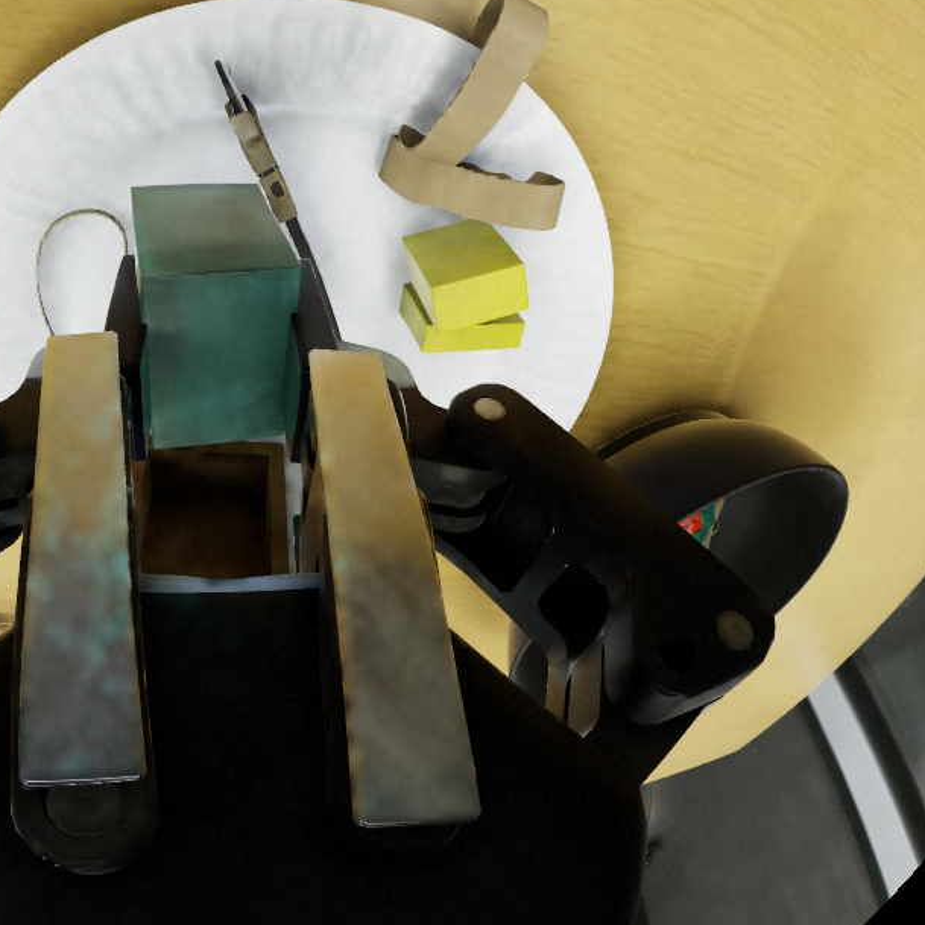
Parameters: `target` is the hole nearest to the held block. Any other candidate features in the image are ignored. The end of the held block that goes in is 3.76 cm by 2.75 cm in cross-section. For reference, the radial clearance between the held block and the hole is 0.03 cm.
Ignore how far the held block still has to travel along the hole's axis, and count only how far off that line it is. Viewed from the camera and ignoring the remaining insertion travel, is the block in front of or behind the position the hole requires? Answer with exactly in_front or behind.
behind
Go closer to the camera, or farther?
Closer.
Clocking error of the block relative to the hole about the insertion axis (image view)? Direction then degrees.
CCW 12 deg
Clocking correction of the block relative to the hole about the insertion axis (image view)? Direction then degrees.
CW 12 deg
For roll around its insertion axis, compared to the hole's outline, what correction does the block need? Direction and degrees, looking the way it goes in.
Clockwise 12°
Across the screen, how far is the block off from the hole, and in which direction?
0.8 mm to the right
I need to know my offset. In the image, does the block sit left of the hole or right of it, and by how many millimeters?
Right of it, 0.8 mm
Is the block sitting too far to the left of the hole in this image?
No
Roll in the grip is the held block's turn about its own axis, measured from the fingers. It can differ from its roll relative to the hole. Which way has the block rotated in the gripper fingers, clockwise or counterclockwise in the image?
Counterclockwise
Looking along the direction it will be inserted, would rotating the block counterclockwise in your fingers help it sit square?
No
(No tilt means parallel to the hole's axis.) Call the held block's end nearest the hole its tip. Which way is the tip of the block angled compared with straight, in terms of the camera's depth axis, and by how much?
Away from the camera, 3°
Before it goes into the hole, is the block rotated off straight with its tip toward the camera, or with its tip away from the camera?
It's rotated with its tip away from the camera.
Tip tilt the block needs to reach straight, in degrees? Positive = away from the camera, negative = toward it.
-3°
